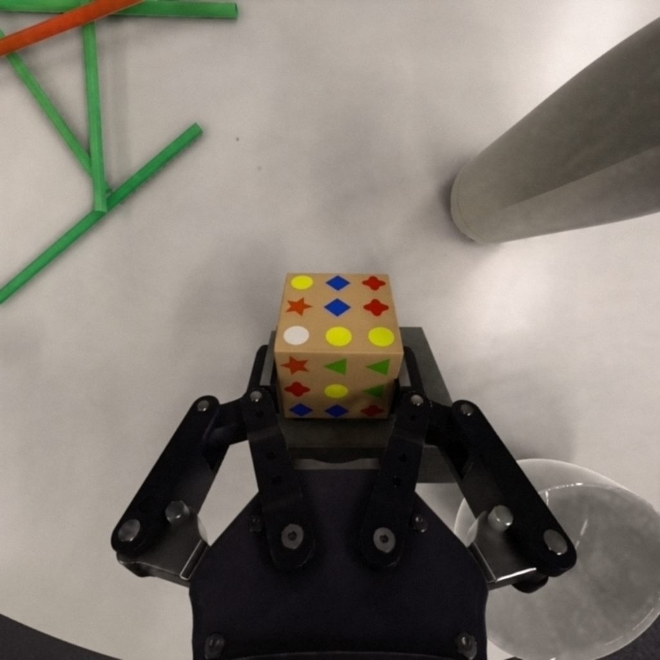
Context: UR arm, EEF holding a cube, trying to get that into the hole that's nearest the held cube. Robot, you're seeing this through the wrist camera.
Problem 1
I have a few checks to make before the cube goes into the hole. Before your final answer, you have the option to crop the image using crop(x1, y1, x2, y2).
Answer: crop(200, 230, 470, 500)
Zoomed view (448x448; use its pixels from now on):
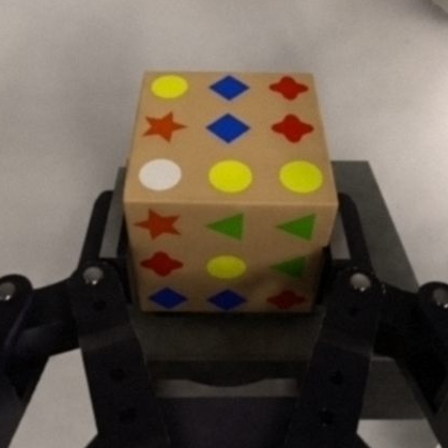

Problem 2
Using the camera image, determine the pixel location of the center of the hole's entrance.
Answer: (233, 254)

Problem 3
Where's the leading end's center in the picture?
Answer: (225, 244)

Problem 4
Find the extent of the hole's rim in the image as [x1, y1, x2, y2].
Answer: [150, 204, 323, 317]

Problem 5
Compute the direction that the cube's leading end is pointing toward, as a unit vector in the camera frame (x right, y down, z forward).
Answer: [0.00, 0.69, 0.72]

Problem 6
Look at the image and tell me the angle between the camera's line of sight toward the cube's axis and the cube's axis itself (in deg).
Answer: 36

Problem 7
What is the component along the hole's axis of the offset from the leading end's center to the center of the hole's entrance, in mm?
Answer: 7.7

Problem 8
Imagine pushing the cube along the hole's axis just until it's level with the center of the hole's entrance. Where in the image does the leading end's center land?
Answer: (225, 259)

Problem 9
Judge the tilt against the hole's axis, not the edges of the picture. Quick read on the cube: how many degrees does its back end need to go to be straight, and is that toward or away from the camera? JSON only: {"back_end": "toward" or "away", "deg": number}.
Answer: {"back_end": "away", "deg": 11}

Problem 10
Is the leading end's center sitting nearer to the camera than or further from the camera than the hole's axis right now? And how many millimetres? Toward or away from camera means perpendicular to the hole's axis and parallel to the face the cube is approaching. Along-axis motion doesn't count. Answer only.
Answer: 2.8 mm nearer

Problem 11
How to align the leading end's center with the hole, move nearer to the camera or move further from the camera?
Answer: further

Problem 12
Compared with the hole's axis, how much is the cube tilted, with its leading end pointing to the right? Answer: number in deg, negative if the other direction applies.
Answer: 1

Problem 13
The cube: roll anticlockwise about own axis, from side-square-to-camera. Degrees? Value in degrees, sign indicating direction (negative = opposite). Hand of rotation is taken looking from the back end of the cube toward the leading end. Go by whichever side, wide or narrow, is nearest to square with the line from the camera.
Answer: 1

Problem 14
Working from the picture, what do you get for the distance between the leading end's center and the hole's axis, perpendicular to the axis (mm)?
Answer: 4.1
